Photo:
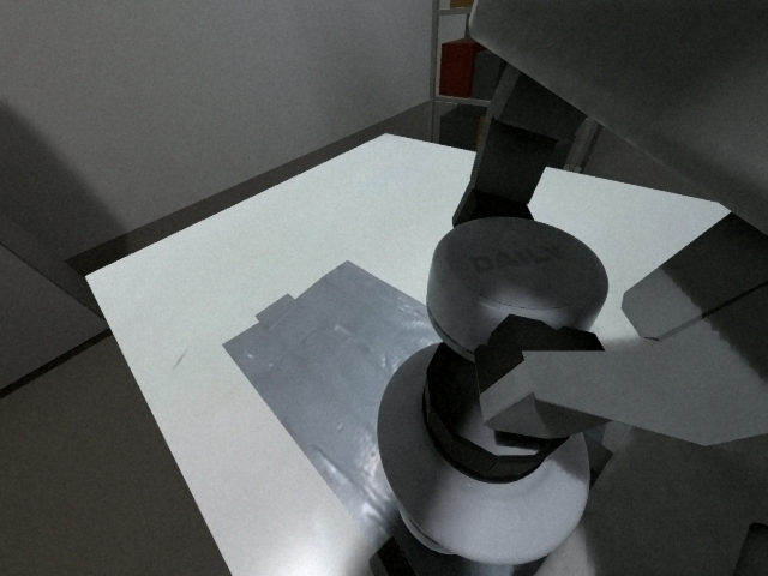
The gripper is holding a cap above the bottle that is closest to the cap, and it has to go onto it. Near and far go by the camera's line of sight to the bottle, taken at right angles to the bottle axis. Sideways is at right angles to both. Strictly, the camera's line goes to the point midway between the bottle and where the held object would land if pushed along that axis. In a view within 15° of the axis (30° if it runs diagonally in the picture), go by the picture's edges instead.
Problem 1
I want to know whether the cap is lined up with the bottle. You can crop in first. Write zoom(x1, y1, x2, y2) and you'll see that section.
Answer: zoom(390, 170, 720, 500)
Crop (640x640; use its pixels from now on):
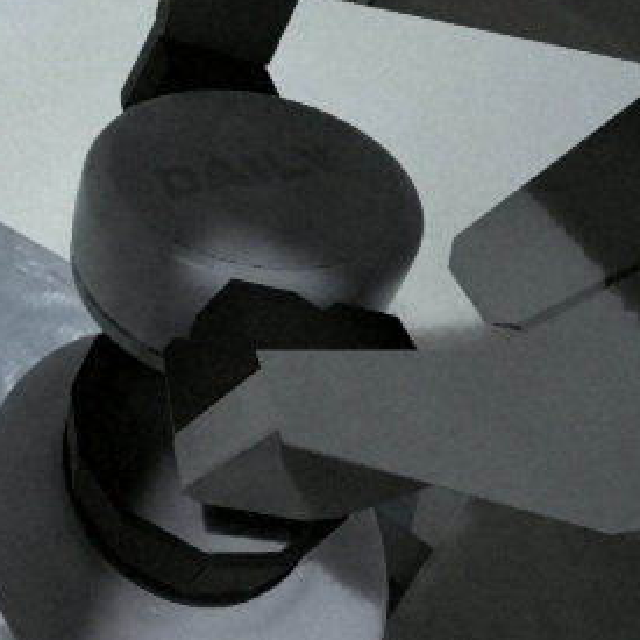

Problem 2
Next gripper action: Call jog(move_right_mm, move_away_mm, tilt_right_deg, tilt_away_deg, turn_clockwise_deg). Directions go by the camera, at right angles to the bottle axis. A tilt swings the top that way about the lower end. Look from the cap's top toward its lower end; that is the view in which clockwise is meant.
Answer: jog(6.7, -19.1, 0, -1, 0)

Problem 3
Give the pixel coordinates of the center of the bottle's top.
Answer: x=205, y=414

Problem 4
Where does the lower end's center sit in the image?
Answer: x=209, y=266

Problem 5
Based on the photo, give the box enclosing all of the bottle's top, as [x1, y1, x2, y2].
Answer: [74, 307, 355, 566]

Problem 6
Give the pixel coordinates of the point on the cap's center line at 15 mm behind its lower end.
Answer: x=236, y=189

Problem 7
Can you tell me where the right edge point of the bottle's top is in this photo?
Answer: x=357, y=489

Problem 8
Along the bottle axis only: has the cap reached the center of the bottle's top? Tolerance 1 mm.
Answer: No

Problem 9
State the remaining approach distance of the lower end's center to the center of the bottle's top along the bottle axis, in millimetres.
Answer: 5.9 mm

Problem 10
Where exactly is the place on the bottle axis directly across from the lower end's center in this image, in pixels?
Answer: x=216, y=394

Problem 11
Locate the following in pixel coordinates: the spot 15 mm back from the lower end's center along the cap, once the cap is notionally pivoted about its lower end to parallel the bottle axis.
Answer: x=236, y=190

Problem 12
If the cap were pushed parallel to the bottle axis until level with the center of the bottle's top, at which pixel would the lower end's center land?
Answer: x=200, y=290
